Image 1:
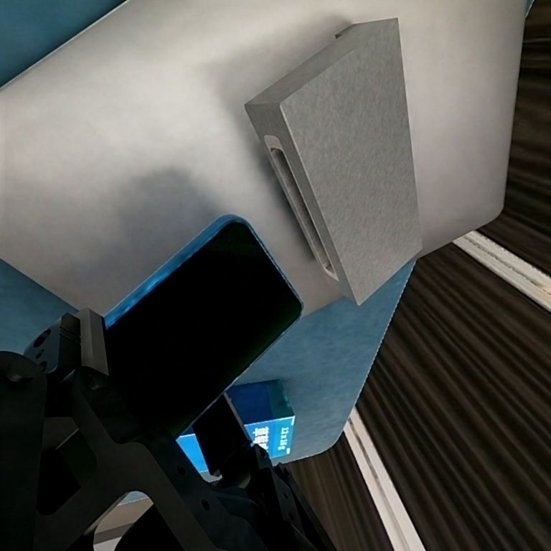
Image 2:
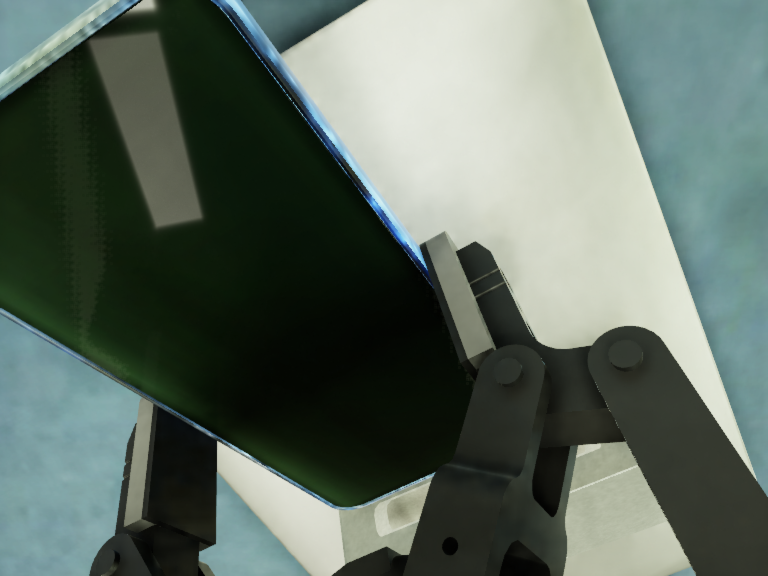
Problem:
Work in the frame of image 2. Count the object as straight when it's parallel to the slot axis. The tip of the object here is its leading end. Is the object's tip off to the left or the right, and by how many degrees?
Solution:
The right, 2°
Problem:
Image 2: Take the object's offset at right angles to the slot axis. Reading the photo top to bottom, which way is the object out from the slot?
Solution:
Toward the bottom
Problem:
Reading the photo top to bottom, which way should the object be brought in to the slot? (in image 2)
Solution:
Toward the top
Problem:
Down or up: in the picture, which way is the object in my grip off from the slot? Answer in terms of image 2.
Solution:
down
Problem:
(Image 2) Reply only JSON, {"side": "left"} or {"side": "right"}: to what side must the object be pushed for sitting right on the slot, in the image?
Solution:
{"side": "right"}
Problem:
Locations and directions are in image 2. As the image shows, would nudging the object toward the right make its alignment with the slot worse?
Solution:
No
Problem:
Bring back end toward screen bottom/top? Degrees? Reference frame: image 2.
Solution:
Toward screen top, 3°
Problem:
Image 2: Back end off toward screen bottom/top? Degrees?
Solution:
Toward screen bottom, 3°
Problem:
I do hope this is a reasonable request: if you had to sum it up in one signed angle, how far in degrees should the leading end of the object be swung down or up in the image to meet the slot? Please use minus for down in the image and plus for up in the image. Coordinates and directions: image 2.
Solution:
-3°
